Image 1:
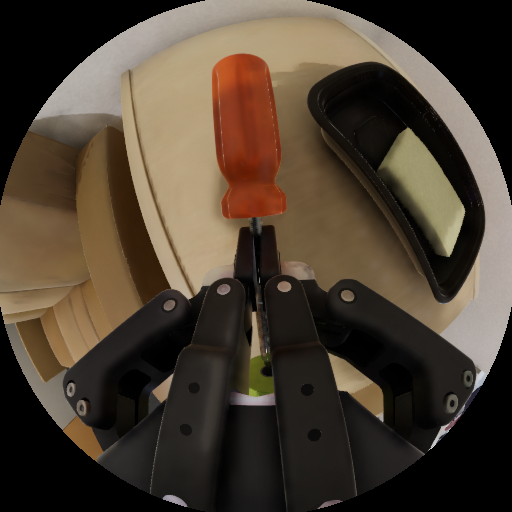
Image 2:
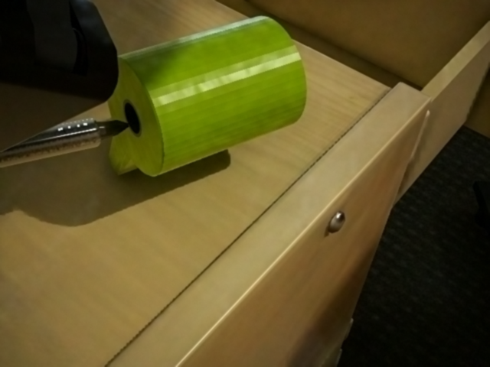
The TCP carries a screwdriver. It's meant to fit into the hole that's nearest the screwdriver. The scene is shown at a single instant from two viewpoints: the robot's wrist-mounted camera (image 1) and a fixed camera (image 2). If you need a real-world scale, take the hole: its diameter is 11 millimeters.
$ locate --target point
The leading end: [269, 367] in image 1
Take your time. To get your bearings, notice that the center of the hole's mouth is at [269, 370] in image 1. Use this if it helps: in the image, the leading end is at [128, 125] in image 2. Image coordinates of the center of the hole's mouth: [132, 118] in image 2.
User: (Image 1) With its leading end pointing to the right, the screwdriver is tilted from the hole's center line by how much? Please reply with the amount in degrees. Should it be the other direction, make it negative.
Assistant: 1

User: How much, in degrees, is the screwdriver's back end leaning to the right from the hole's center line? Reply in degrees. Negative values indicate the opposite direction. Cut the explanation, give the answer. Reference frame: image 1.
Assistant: -1

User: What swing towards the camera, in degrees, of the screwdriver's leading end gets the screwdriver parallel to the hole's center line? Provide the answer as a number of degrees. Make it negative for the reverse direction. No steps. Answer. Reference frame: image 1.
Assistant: 9

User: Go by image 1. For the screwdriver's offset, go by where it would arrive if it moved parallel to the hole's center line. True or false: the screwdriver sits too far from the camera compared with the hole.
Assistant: True

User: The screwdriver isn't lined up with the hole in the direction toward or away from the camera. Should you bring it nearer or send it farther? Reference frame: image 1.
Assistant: Nearer
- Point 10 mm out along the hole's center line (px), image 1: [269, 360]
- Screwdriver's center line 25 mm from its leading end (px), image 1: [266, 344]
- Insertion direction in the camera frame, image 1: [0.08, 0.99, 0.13]
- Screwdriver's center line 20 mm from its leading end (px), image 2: [72, 136]
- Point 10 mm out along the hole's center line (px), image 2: [104, 127]
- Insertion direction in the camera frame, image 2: [0.83, -0.34, 0.45]
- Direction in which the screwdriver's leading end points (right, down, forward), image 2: [0.80, -0.23, 0.56]
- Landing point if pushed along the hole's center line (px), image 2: [132, 123]
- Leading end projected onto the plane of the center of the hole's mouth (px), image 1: [269, 368]
